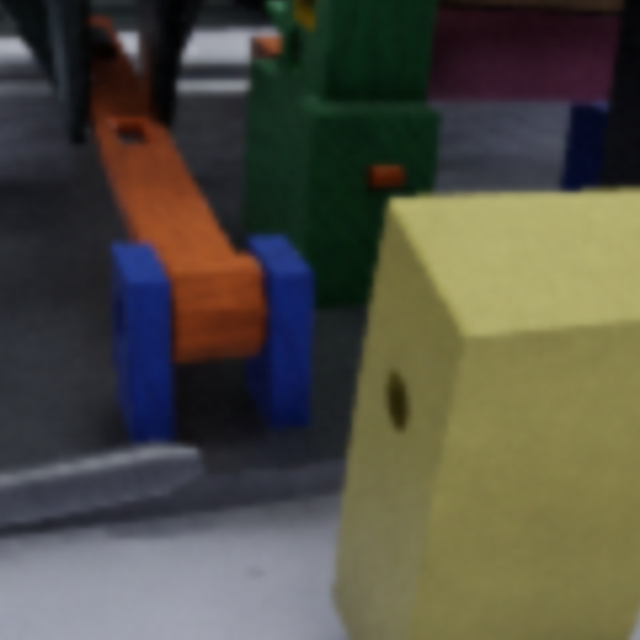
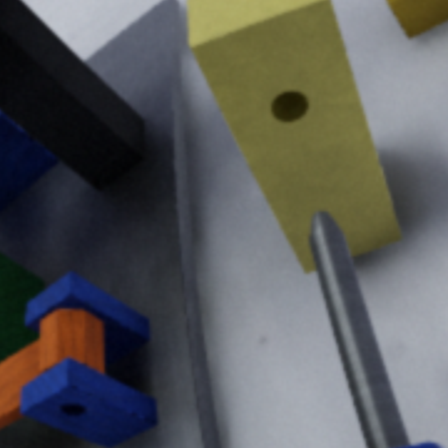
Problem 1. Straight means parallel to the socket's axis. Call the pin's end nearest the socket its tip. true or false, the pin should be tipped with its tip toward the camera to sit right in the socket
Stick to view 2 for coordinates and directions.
false

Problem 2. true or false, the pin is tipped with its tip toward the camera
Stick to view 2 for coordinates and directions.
true

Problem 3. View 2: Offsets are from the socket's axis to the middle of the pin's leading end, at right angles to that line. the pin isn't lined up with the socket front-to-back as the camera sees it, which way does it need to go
forward, toward the camera

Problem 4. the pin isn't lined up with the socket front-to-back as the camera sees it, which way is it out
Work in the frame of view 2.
back, away from the camera
